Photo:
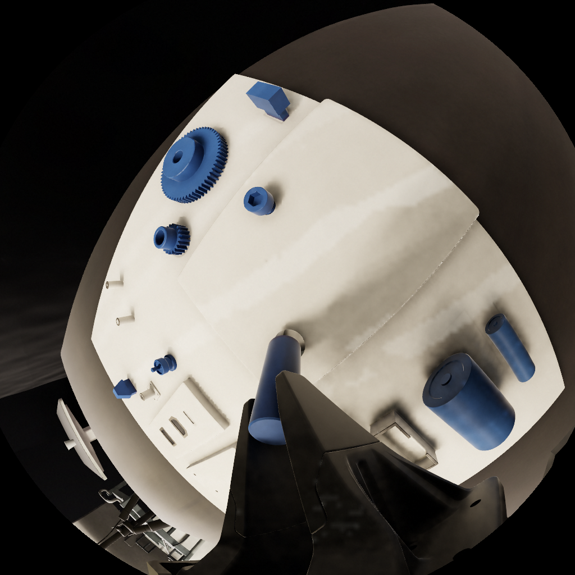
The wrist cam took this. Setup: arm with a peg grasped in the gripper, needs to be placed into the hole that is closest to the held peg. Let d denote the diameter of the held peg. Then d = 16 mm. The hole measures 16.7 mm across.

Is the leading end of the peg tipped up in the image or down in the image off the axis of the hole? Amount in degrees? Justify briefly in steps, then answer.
Leading end at (284, 348)
30 mm back along its center line: (278, 392)
If it were straight, that would be at (256, 373)
The difference has a component of 17.1 px down in the image
At about 2.31 px/mm, that's 17.1 / 2.31 = 7.4 mm
Its rear end leans asin(7.4 / 30) = 14° that way, so its leading end points up in the image
Final answer: Up, 14°

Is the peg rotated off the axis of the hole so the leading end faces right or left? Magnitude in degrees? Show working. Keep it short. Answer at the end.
Leading end at (284, 348)
30 mm back along its center line: (278, 392)
If it were straight, that would be at (256, 373)
The difference has a component of 20.1 px right
At about 2.52 px/mm, that's 20.1 / 2.52 = 8.0 mm
Its rear end leans asin(8.0 / 30) = 15° that way, so its leading end points left
Final answer: Left, 15°

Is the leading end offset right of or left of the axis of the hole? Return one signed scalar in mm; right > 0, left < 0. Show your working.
Leading end at (284, 348), hole at (289, 345)
Gap along the axis ≈ 7.1 mm
Pushed straight in, it lands at (289, 344)
Its miss has a component of 0.0 px right
Scale that way ≈ 1.85 px/mm
Offset = 0.0 / 1.85 = 0.0 mm
Final answer: 0.0

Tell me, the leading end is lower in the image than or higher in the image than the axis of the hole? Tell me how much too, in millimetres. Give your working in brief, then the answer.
Leading end at (284, 348), hole at (289, 345)
Gap along the axis ≈ 7.1 mm
Pushed straight in, it lands at (289, 344)
Its miss has a component of 0.7 px up in the image
Scale that way ≈ 1.82 px/mm
Offset = 0.7 / 1.82 = 0.4 mm
Final answer: Higher, 0.4 mm
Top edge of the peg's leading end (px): (284, 334)
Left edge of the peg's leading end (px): (268, 349)
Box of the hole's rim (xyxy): [274, 329, 304, 360]
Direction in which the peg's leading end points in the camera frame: [0.06, -0.31, 0.95]
